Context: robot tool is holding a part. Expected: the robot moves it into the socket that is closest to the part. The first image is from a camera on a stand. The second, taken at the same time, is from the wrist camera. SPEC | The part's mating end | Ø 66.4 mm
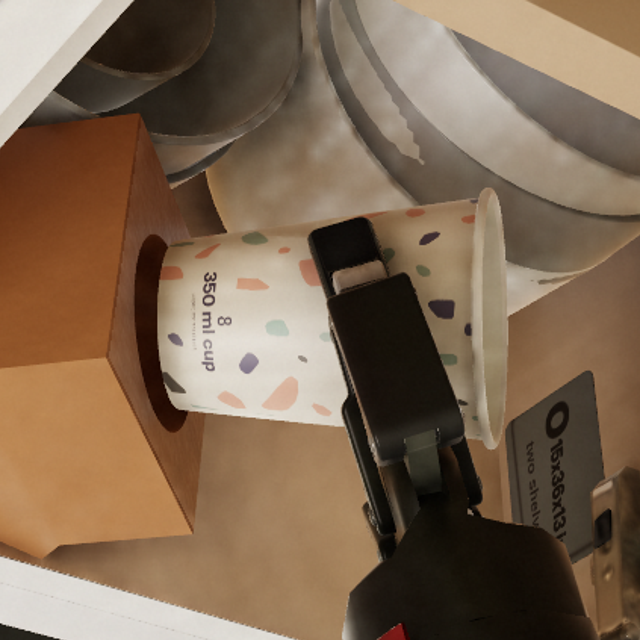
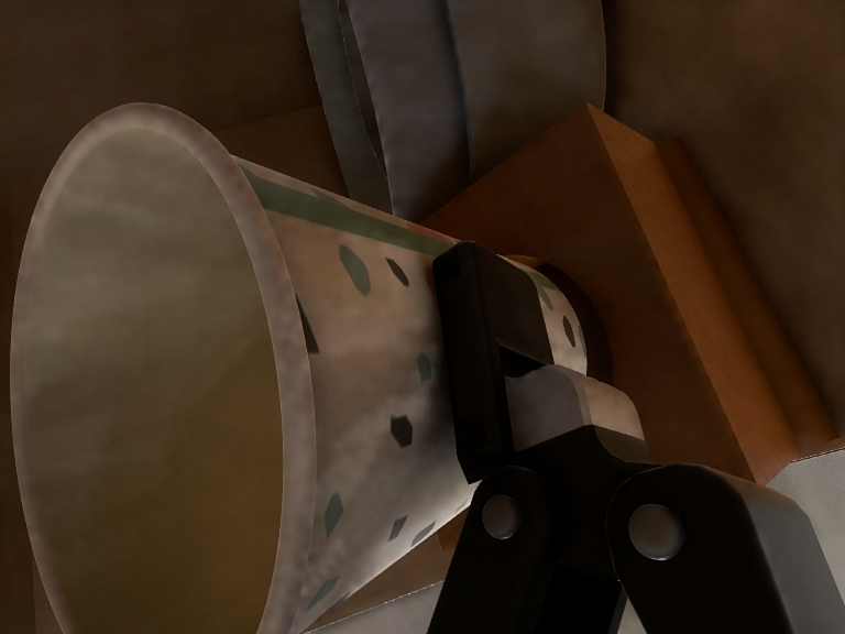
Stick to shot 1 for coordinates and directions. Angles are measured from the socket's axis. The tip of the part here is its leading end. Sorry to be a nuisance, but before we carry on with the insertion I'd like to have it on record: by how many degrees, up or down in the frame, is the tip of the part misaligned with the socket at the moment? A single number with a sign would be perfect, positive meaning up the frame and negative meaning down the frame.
+5°
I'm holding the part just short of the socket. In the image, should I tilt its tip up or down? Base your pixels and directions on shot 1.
Down
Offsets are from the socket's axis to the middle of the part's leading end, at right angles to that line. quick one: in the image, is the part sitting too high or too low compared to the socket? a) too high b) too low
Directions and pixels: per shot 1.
a
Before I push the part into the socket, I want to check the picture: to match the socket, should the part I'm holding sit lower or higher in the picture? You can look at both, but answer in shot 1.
lower
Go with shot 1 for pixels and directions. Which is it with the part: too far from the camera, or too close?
Too far from the camera, 3 mm.
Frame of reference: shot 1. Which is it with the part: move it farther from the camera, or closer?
Move it closer to the camera, 3 mm.
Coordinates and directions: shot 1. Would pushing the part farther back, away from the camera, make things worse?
Yes
